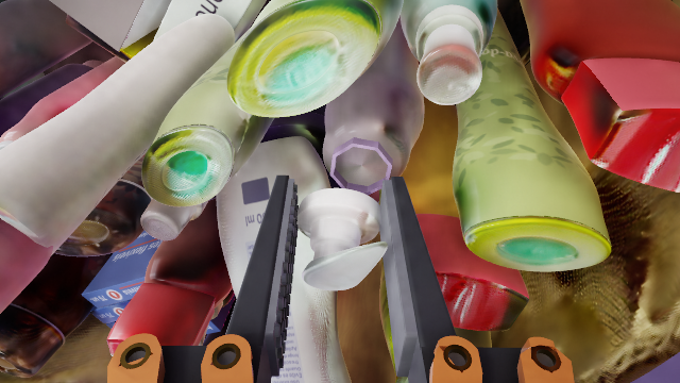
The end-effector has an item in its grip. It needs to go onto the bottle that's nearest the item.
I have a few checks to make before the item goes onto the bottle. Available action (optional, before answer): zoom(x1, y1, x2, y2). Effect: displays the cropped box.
zoom(220, 100, 460, 340)
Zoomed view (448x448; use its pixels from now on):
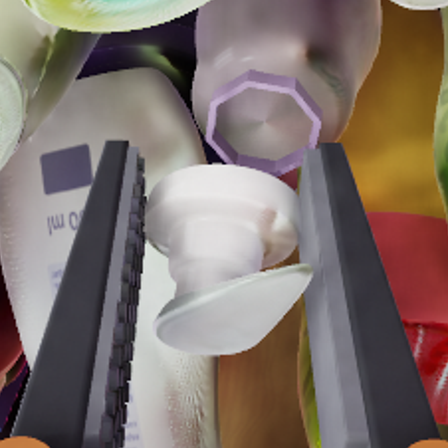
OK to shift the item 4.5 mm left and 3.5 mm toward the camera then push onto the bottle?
Not yet. That move goes the wrong way. Tilt the item's rear end 6° left and 16° toward the camera, pivoting on its leading end. Shift the item 4.5 mm right and 3.5 mm toward the camera. Then push it straight on.
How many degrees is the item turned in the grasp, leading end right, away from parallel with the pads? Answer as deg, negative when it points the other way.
4
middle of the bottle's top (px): [261, 131]
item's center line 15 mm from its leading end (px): [220, 271]
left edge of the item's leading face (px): [148, 196]
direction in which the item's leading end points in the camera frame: [0.07, -0.81, 0.57]
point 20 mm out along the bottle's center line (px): [251, 188]
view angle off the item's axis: 57°
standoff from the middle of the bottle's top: 22.7 mm
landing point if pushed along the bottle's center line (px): [239, 139]
